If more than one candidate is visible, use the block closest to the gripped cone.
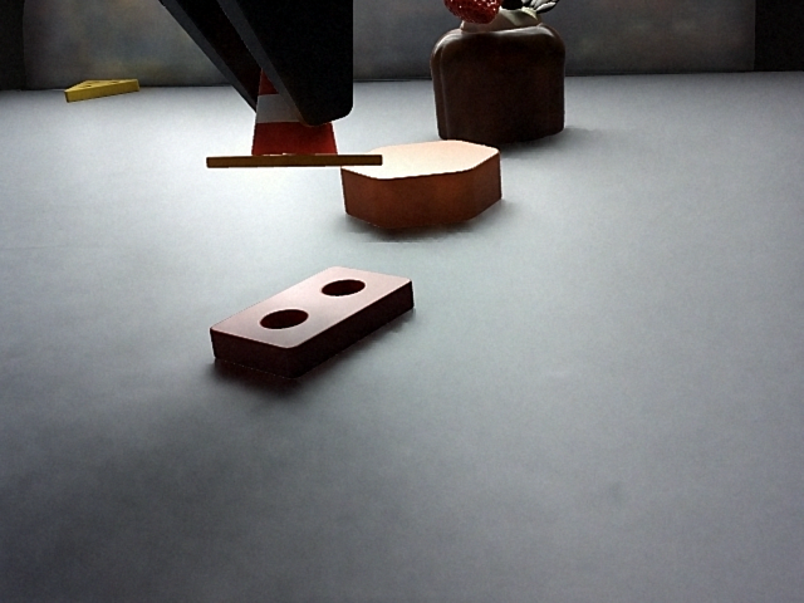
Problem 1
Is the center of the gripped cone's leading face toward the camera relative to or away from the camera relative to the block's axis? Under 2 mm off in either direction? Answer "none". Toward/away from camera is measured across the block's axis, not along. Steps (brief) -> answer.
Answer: Bottom at (295, 167), block at (314, 302)
Gap along the axis ≈ 29.5 mm
Pushed straight on, it lands at (312, 291)
Its miss has a component of 11.0 px away from the camera
Scale that way ≈ 1.56 px/mm
Offset = 11.0 / 1.56 = 7.1 mm
Final answer: away
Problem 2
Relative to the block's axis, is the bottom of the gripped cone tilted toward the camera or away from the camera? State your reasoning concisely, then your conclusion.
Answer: Bottom at (295, 167)
10 mm back along its center line: (293, 120)
If it were straight, that would be at (288, 121)
The difference has a component of 1.7 px away from the camera
At about 0.79 px/mm, that's 1.7 / 0.79 = 2.2 mm
Its upper end leans asin(2.2 / 10) = 13° that way, so its bottom points toward the camera
Final answer: toward
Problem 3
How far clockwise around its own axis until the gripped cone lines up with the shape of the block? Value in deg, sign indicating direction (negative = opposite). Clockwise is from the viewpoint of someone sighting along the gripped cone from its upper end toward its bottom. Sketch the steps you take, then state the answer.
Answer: Across its bottom, its midline runs from (242, 168) to (342, 166)
Matched to the block, that would run from (248, 167) to (336, 166)
So it's rolled about 7° clockwise
Final answer: -7
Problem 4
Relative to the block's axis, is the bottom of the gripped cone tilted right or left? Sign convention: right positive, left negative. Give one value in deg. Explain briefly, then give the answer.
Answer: Bottom at (295, 167)
10 mm back along its center line: (293, 120)
If it were straight, that would be at (288, 121)
The difference has a component of 5.0 px right
At about 4.64 px/mm, that's 5.0 / 4.64 = 1.1 mm
Its upper end leans asin(1.1 / 10) = 6° that way, so its bottom points left
Final answer: -6
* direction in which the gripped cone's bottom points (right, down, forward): [0.01, 0.99, 0.15]
